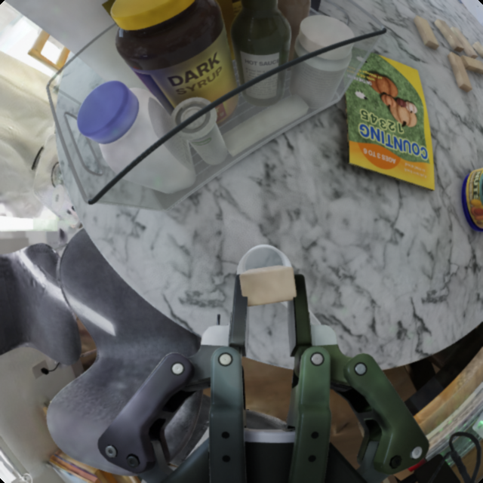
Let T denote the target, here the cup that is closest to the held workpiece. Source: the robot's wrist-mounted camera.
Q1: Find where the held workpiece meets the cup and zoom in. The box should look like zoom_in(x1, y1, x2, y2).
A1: zoom_in(180, 220, 310, 350)
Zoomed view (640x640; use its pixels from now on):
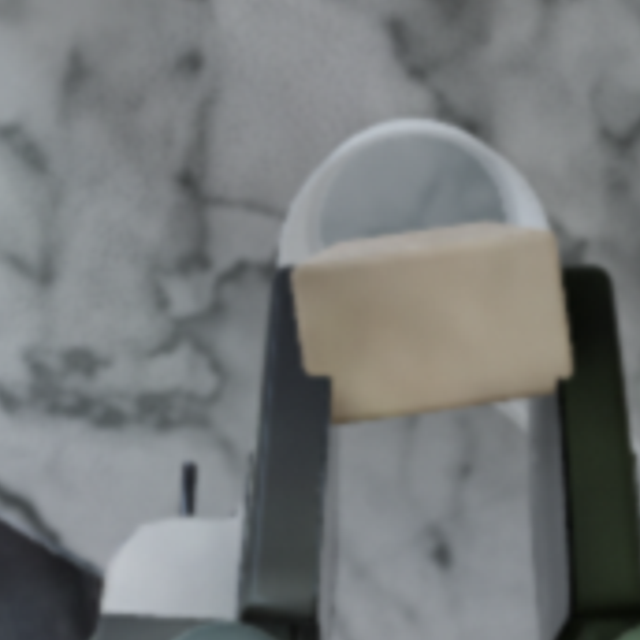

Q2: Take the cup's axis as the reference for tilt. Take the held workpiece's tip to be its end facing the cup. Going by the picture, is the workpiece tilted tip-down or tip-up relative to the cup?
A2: tip-down

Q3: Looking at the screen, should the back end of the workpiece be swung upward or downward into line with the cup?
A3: downward

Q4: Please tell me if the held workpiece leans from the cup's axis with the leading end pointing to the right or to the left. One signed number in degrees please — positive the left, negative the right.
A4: -0.2

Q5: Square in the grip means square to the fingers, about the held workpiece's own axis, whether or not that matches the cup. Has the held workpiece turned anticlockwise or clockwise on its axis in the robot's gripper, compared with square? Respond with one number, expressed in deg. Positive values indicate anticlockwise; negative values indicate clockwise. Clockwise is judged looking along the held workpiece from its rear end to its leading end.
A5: 8.9

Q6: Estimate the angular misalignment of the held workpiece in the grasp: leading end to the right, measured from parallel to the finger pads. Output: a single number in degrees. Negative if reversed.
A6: 0.4
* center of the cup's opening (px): (416, 266)
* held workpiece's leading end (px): (419, 280)
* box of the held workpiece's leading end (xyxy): [334, 220, 503, 338]
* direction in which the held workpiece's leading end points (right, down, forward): [0.08, 0.09, 0.99]
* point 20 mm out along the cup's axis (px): (418, 290)

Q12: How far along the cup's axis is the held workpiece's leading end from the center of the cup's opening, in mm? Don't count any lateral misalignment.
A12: Can't tell exactly when looking along the axis: about 0 to 17 mm. A side view would help.
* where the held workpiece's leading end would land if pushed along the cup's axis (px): (417, 264)
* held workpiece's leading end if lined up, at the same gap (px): (418, 282)
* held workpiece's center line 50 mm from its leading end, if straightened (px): (427, 363)
